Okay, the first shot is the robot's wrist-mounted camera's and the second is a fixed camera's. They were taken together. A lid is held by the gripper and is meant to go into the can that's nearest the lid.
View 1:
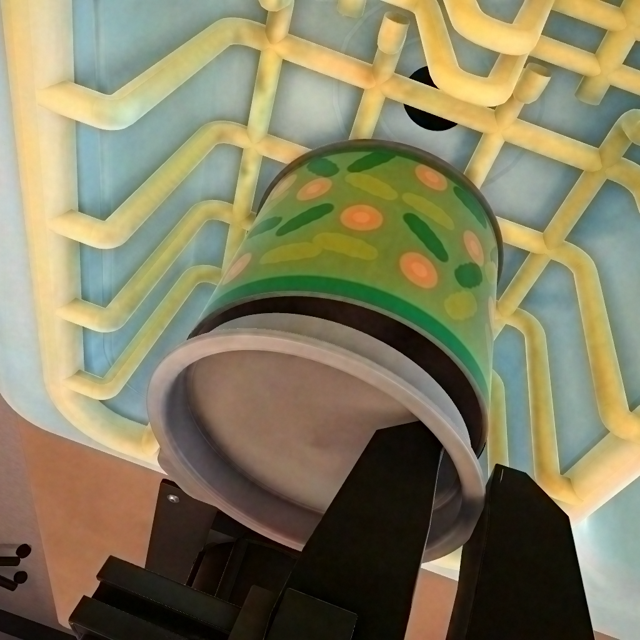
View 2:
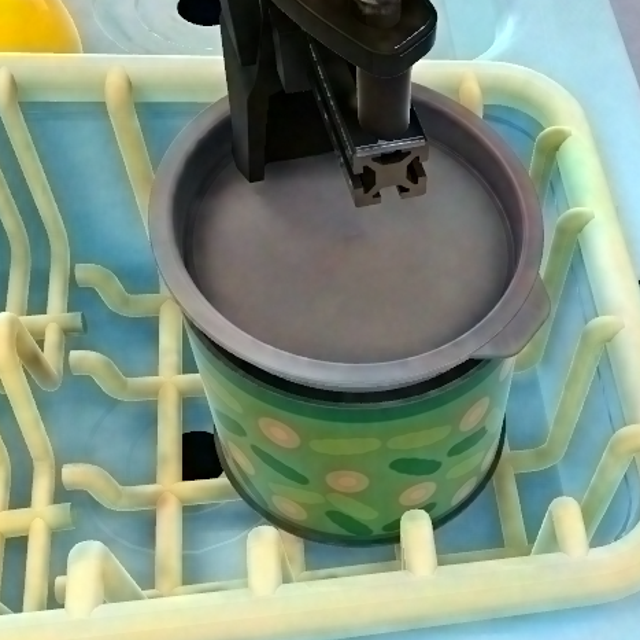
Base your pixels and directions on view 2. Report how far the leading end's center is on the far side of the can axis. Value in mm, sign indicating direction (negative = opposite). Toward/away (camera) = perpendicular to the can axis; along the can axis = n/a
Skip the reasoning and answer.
-0.3
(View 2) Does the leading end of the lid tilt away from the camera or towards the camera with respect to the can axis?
Away
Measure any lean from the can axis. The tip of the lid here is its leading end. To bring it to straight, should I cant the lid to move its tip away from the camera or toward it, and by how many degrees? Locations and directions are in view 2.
Tip toward the camera, 5°
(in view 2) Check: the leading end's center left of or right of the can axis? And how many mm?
Left, 0.3 mm
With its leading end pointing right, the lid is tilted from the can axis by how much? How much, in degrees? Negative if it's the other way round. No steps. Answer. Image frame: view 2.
0
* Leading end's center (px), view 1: (321, 426)
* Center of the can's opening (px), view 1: (327, 411)
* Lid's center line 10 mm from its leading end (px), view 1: (303, 466)
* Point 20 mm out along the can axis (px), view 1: (301, 496)
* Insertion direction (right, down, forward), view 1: [0.24, -0.66, 0.71]
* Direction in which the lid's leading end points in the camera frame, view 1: [0.32, -0.63, 0.71]
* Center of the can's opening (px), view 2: (358, 264)
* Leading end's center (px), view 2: (355, 249)
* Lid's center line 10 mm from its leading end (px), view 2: (354, 213)
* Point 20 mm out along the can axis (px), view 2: (354, 183)
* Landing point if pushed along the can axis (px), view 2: (356, 265)
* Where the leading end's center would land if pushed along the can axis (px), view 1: (326, 409)
